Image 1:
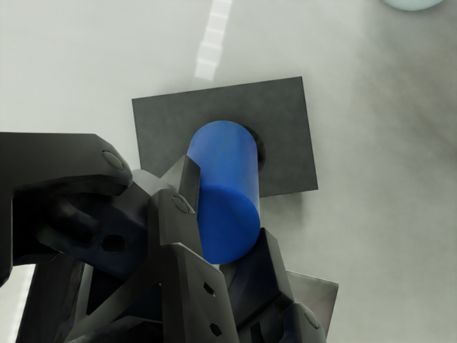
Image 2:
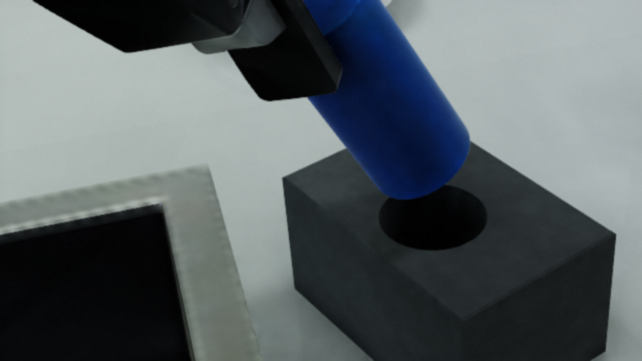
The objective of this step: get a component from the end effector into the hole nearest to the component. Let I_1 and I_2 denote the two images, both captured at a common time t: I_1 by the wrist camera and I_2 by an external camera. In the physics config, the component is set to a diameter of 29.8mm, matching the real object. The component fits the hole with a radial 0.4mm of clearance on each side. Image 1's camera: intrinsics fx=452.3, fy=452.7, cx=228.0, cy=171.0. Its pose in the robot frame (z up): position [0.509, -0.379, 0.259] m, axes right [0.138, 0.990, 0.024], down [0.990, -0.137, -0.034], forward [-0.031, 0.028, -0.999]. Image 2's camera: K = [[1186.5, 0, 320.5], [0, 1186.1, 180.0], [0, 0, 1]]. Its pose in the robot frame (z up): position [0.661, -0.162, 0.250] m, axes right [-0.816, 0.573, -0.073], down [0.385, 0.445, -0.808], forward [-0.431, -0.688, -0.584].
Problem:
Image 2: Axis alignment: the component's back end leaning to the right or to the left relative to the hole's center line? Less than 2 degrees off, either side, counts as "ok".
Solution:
Left

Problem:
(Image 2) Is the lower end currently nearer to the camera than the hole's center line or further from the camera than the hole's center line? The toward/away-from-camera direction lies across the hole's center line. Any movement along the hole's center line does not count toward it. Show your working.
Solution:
Lower end at (421, 157), hole at (432, 216)
Gap along the axis ≈ 17.2 mm
Pushed straight in, it lands at (423, 206)
Its miss has a component of 9.4 px further from the camera
Scale that way ≈ 2.15 px/mm
Offset = 9.4 / 2.15 = 4.4 mm
So: Further

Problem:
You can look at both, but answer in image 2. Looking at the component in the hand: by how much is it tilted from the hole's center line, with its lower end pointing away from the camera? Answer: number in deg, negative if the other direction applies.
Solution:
+12

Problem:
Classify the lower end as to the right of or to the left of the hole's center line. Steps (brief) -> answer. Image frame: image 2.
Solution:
Lower end at (421, 157), hole at (432, 216)
Gap along the axis ≈ 17.2 mm
Pushed straight in, it lands at (423, 206)
Its miss has a component of 9.2 px to the left
Scale that way ≈ 3.55 px/mm
Offset = 9.2 / 3.55 = 2.6 mm
So: Left
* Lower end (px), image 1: (223, 152)
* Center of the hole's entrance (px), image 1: (233, 155)
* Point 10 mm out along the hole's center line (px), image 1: (234, 153)
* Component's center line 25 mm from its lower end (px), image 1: (220, 177)
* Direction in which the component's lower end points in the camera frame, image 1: [0.03, -0.43, 0.90]
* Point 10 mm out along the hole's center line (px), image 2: (432, 187)
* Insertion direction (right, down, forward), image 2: [0.07, 0.81, 0.58]
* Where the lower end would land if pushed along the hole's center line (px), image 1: (222, 155)

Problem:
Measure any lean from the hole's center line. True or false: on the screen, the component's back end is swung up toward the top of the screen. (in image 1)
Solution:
False
